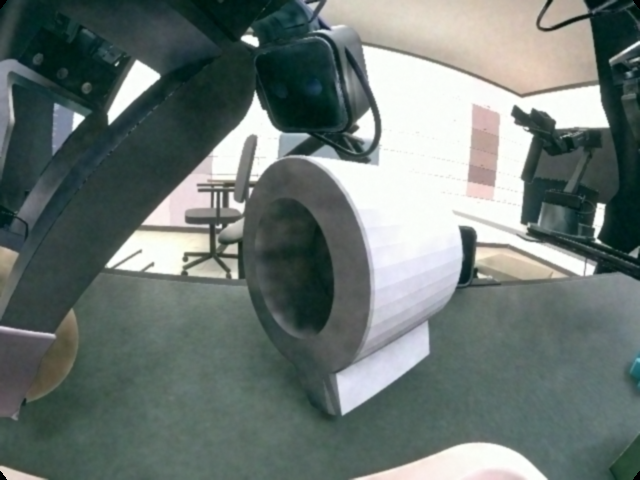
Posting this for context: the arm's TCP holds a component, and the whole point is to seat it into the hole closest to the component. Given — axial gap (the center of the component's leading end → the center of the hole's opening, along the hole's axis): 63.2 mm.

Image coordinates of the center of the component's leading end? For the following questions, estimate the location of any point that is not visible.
[77, 335]

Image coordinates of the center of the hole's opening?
[286, 269]

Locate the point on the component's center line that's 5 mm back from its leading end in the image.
[61, 333]

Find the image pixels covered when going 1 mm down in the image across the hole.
3.3

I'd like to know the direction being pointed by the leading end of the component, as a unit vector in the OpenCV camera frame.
[0.73, 0.12, 0.67]

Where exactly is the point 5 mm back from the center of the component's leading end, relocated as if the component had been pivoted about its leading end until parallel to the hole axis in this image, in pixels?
[62, 337]

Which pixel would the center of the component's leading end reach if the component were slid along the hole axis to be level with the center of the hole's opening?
[278, 296]

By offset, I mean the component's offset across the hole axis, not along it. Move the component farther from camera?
No

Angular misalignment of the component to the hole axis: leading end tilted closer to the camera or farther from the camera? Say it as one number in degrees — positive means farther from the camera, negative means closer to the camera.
6

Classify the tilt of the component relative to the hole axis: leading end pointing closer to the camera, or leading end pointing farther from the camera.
farther

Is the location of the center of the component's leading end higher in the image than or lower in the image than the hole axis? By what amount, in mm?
lower, 8 mm

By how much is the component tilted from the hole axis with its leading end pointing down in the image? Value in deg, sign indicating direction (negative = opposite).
11

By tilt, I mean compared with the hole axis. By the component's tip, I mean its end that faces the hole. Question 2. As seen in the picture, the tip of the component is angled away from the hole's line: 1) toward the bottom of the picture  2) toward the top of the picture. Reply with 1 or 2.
1

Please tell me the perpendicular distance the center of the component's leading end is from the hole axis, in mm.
12 mm
